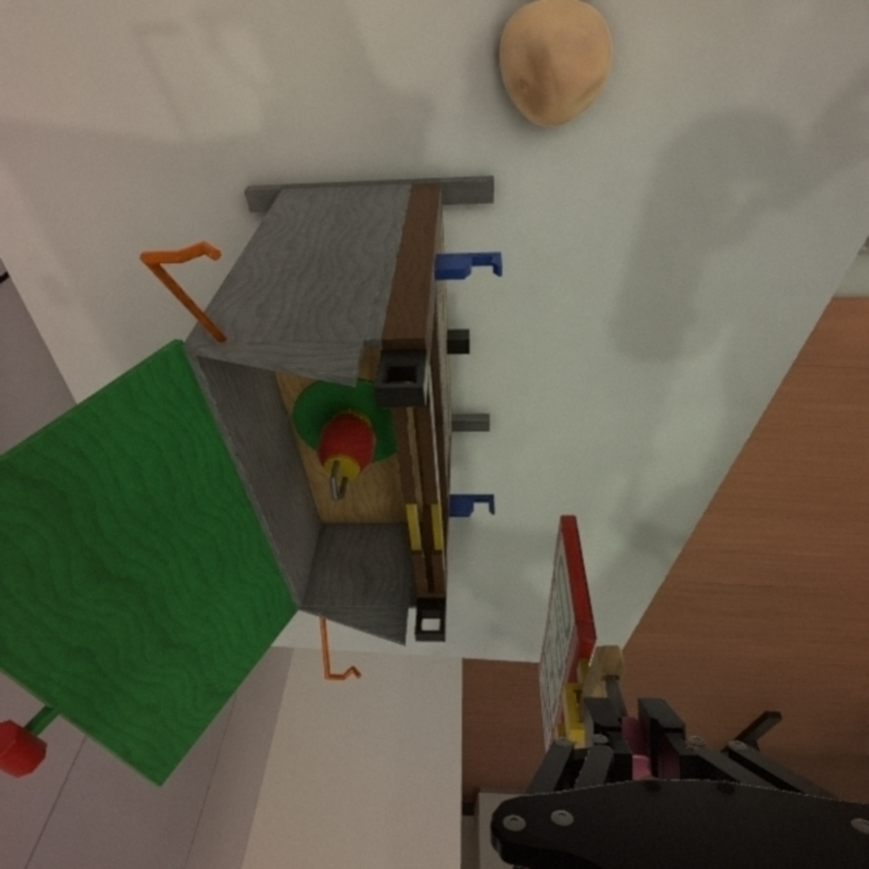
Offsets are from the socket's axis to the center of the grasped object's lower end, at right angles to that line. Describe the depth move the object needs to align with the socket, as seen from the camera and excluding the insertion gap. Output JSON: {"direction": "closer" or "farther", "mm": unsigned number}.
{"direction": "farther", "mm": 3.6}
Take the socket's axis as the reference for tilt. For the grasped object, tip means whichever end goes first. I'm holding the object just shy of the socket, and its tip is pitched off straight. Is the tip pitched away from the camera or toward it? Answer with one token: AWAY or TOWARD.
AWAY
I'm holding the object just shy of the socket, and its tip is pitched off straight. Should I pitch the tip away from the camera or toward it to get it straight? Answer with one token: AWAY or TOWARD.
TOWARD
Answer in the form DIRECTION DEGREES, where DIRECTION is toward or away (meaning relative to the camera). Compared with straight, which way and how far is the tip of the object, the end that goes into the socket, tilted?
away 13
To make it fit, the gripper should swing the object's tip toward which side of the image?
Right
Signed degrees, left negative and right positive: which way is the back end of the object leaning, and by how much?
+4°
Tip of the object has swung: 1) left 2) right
1
